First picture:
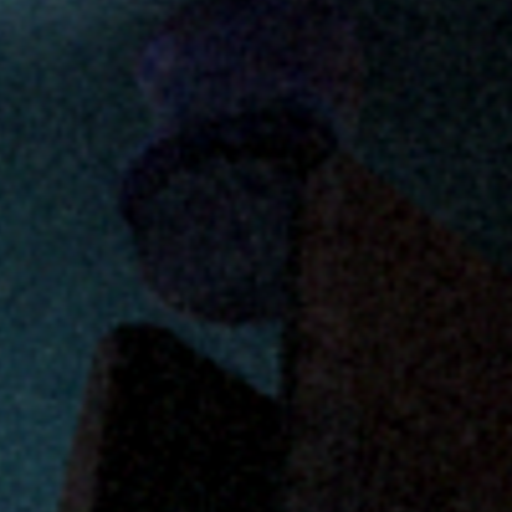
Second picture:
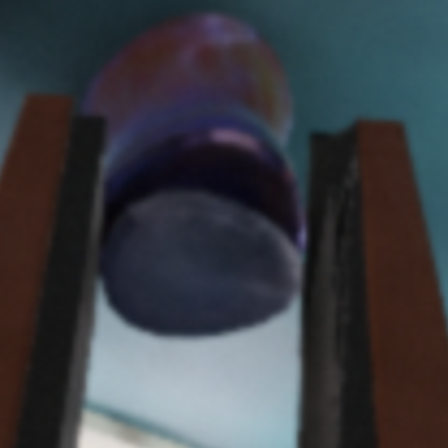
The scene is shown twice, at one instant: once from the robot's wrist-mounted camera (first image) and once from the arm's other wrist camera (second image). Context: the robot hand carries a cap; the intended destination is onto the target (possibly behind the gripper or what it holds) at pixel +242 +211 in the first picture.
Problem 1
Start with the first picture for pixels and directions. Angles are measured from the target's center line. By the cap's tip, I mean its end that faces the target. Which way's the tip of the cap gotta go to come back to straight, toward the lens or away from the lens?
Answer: Toward
